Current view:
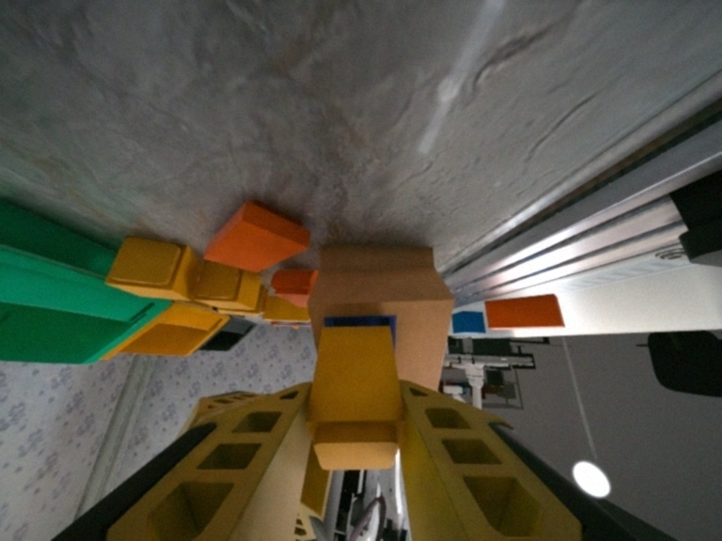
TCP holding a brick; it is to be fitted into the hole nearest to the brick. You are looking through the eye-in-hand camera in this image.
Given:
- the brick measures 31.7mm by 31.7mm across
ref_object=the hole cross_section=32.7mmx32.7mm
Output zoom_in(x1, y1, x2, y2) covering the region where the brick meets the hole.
zoom_in(210, 290, 460, 540)
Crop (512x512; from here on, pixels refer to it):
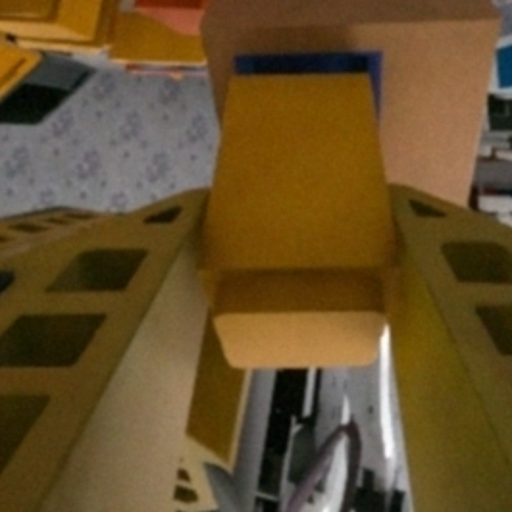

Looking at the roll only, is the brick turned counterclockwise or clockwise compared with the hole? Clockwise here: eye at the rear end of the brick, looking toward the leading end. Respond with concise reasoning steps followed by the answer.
Across its leading end, its midline runs from (237, 119) to (365, 117)
Matched to the hole, that would run from (237, 121) to (365, 115)
So it's rolled about 2° clockwise
Final answer: clockwise

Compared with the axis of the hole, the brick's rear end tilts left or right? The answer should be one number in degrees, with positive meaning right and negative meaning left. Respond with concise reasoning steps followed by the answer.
Leading end at (301, 118)
30 mm back along its center line: (301, 253)
If it were straight, that would be at (297, 244)
The difference has a component of 3.9 px right
At about 5.3 px/mm, that's 3.9 / 5.3 = 0.7 mm
Its rear end leans asin(0.7 / 30) = 1° that way, so its leading end points left
Final answer: 1

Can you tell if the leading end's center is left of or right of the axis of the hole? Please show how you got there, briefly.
Leading end at (301, 118), hole at (310, 107)
Gap along the axis ≈ 3.8 mm
Pushed straight in, it lands at (301, 106)
Its miss has a component of 9.0 px left
Scale that way ≈ 3.92 px/mm
Offset = 9.0 / 3.92 = 2.3 mm
Final answer: left

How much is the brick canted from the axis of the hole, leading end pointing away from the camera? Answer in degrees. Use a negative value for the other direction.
-6

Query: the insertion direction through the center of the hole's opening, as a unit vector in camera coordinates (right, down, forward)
[0.01, -0.46, 0.89]

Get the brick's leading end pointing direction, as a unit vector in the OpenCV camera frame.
[-0.01, -0.55, 0.83]

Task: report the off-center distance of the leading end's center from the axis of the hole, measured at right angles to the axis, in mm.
2.3
